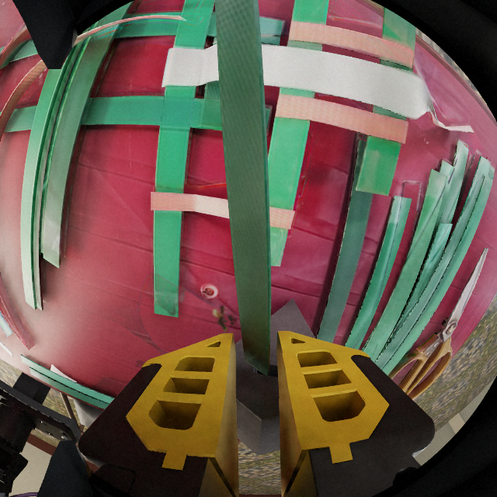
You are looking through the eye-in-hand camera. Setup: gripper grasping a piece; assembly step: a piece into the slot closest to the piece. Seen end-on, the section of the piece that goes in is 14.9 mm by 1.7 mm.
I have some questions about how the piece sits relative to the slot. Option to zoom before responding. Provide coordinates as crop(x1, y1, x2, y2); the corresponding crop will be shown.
crop(150, 260, 330, 440)
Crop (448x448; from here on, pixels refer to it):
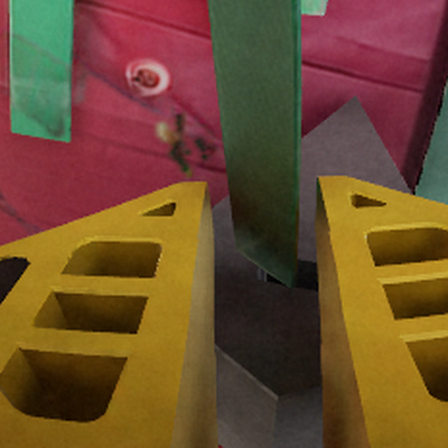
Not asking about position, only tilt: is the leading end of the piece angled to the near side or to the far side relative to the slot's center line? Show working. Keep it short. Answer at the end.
Leading end at (265, 268)
30 mm back along its center line: (254, 146)
If it were straight, that would be at (270, 134)
The difference has a component of 12.1 px to the near side
At about 4.43 px/mm, that's 12.1 / 4.43 = 2.7 mm
Its back end leans asin(2.7 / 30) = 5° that way, so its leading end points to the far side
Answer: Far side
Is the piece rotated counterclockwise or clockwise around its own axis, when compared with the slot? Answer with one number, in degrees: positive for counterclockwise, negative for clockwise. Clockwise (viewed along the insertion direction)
-31
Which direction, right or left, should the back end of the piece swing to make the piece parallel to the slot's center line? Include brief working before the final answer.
Leading end at (265, 268)
30 mm back along its center line: (254, 146)
If it were straight, that would be at (270, 134)
The difference has a component of 14.6 px left
At about 7.1 px/mm, that's 14.6 / 7.1 = 2.1 mm
Its back end leans asin(2.1 / 30) = 4° that way, so its leading end points right
Answer: Right
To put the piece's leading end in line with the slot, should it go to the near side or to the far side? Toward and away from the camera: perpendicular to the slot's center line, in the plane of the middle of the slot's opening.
Far side
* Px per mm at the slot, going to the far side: 4.1
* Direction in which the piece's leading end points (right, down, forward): [0.07, 0.88, 0.47]
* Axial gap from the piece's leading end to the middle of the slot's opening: 7.0 mm
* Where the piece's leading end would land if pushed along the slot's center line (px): (264, 292)
